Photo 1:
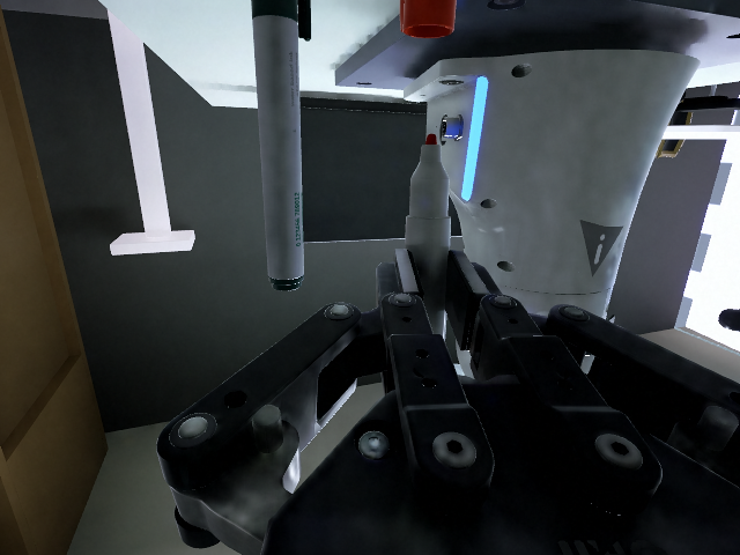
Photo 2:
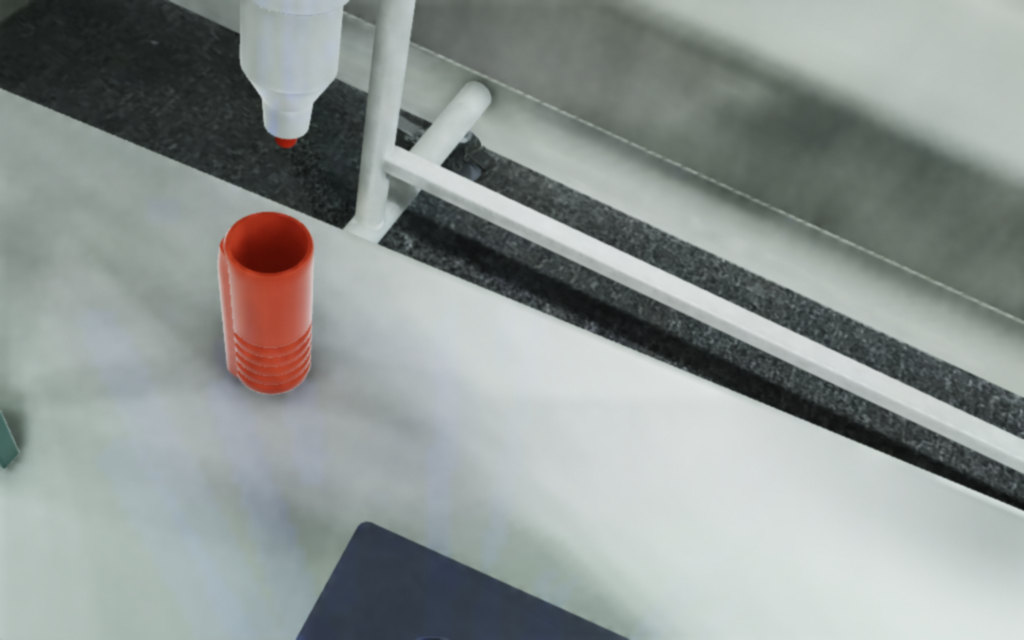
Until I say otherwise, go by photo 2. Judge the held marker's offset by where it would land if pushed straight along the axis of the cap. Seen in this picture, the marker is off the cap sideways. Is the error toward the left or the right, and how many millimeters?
Toward the right, 2.8 mm

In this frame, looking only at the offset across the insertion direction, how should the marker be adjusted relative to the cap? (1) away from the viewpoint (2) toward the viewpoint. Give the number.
1

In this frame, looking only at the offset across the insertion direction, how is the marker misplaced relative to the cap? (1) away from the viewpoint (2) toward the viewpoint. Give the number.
2

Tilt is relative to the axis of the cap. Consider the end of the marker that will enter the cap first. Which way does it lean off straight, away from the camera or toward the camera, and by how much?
Toward the camera, 4°

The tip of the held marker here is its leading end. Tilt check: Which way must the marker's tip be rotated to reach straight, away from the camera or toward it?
The tip must be rotated 4° away from the camera.

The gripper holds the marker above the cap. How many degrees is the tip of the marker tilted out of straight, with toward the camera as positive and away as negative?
+4°
